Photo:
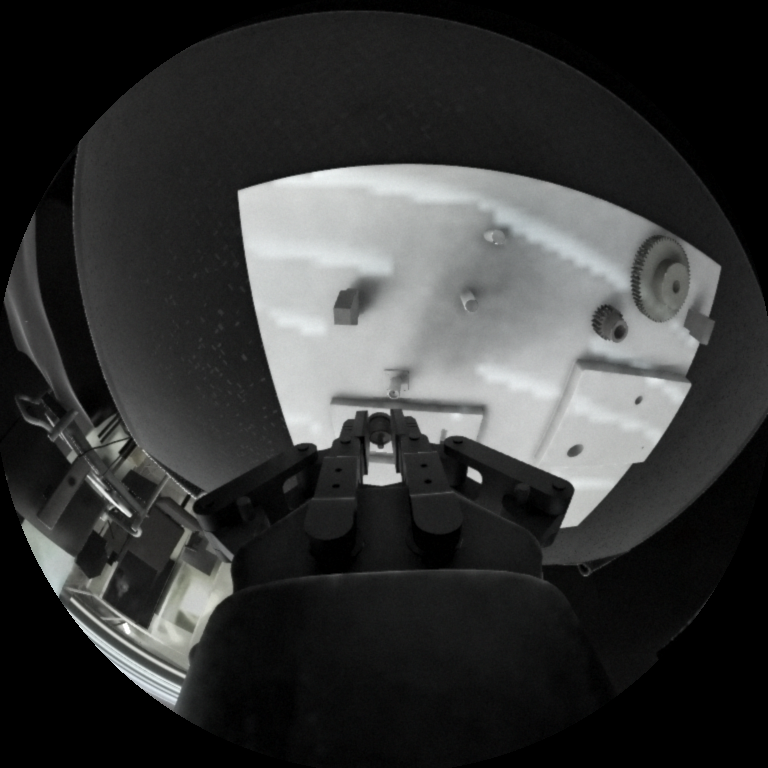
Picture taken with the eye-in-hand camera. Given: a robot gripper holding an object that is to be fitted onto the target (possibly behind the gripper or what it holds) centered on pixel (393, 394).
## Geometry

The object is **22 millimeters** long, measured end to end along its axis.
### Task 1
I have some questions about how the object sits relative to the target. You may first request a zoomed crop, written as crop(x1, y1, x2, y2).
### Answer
crop(330, 370, 430, 470)
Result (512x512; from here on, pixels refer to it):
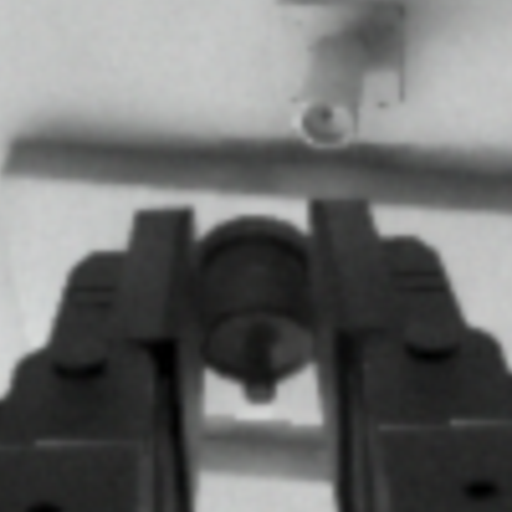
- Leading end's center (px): (254, 257)
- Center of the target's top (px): (325, 125)
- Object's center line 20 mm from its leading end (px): (259, 382)
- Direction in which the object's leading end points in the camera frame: [-0.04, -0.58, 0.81]
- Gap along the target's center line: 20.1 mm
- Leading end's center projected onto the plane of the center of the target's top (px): (277, 154)
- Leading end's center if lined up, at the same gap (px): (306, 228)

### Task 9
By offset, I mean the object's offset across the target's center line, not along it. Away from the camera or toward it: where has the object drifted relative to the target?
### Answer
Away from it

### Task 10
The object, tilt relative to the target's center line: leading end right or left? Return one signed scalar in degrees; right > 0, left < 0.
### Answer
-10

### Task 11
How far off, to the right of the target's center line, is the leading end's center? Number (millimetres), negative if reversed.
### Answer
-5.3

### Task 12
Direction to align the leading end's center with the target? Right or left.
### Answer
Right
